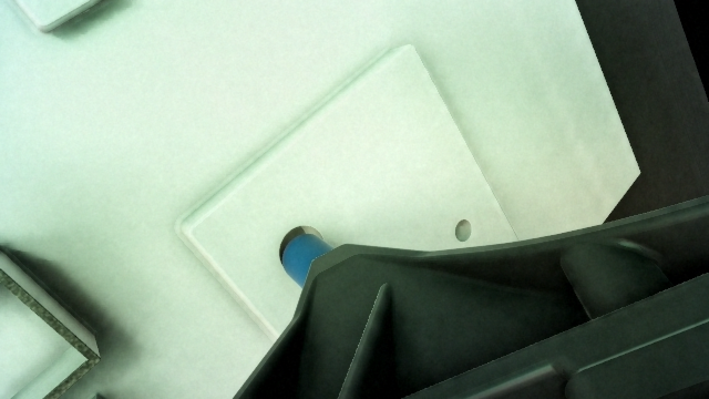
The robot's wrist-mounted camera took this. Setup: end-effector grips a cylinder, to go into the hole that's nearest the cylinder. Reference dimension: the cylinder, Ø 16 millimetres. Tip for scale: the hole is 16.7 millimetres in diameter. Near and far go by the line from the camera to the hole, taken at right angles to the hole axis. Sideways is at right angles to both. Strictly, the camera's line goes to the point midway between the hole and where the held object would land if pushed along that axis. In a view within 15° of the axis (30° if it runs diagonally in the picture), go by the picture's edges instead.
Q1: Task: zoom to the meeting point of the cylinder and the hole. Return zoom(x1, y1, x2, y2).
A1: zoom(230, 200, 350, 320)
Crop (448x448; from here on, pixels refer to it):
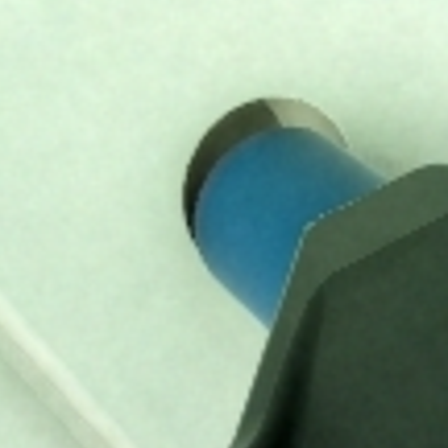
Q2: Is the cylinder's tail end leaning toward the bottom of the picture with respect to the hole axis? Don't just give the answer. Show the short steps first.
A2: Leading end at (278, 212)
10 mm back along its center line: (321, 247)
If it were straight, that would be at (330, 232)
The difference has a component of 16.8 px toward the bottom of the picture
At about 12.0 px/mm, that's 16.8 / 12.0 = 1.4 mm
Its tail end leans asin(1.4 / 10) = 8° that way, so its leading end points toward the top of the picture
=> Yes
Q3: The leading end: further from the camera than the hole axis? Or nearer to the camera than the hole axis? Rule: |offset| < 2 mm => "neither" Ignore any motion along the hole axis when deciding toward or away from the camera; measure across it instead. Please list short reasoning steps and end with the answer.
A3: Leading end at (278, 212), hole at (272, 190)
Gap along the axis ≈ 3.2 mm
Pushed straight in, it lands at (262, 206)
Its miss has a component of 2.7 px nearer to the camera
Scale that way ≈ 9.89 px/mm
Offset = 2.7 / 9.89 = 0.3 mm
=> neither
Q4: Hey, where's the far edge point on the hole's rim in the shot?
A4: (348, 219)
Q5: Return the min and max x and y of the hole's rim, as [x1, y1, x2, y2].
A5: [185, 98, 354, 282]
